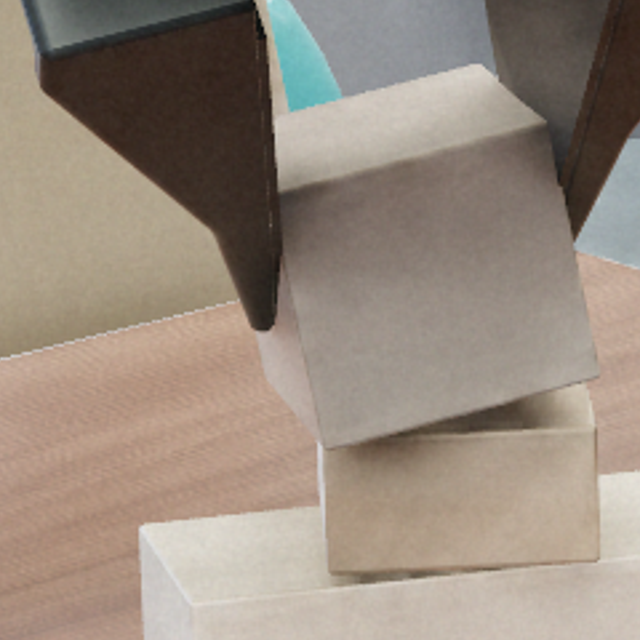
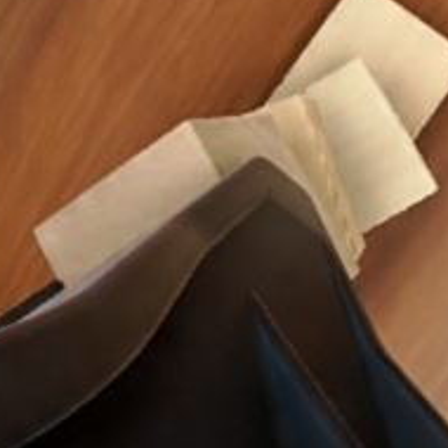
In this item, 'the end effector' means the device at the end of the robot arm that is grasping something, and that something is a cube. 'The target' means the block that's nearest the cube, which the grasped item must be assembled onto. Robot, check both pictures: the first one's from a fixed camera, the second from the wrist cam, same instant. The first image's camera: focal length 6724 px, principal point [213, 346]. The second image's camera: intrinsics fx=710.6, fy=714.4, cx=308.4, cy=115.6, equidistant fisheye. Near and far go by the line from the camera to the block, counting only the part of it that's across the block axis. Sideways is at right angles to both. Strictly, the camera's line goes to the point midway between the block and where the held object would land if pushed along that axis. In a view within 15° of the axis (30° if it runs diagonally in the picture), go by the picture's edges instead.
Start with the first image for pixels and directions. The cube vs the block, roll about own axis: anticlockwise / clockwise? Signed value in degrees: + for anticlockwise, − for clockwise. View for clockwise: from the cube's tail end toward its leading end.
11

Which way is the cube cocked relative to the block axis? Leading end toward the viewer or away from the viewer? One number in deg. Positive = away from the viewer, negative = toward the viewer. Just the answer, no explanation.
2

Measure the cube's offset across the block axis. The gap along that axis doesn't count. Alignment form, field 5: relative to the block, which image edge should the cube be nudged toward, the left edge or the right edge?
Right edge

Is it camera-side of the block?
Yes.

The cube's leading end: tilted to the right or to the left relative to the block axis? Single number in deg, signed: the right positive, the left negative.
9

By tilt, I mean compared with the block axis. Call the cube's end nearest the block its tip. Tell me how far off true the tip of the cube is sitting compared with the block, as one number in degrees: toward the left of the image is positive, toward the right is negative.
-9°

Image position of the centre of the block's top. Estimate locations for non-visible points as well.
[452, 392]

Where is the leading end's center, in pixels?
[431, 380]

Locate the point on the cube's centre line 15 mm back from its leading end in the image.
[403, 246]

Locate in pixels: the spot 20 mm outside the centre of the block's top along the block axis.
[445, 209]

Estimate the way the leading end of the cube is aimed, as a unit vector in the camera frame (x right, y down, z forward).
[0.20, 0.93, 0.30]

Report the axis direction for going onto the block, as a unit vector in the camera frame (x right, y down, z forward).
[0.05, 0.96, 0.28]

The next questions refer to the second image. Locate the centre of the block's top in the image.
[249, 204]

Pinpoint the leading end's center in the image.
[241, 235]

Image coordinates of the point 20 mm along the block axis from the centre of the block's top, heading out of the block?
[214, 217]

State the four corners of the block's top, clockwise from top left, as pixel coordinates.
[146, 149], [301, 91], [360, 261], [201, 311]

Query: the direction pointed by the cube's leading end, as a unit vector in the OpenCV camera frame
[0.30, -0.04, 0.95]

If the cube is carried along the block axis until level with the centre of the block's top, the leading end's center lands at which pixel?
[245, 233]

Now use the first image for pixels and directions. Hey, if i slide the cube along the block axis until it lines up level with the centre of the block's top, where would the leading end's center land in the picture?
[432, 405]

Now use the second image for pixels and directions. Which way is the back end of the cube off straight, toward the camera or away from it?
Away from the camera, by 9°.

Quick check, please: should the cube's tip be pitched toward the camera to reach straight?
No
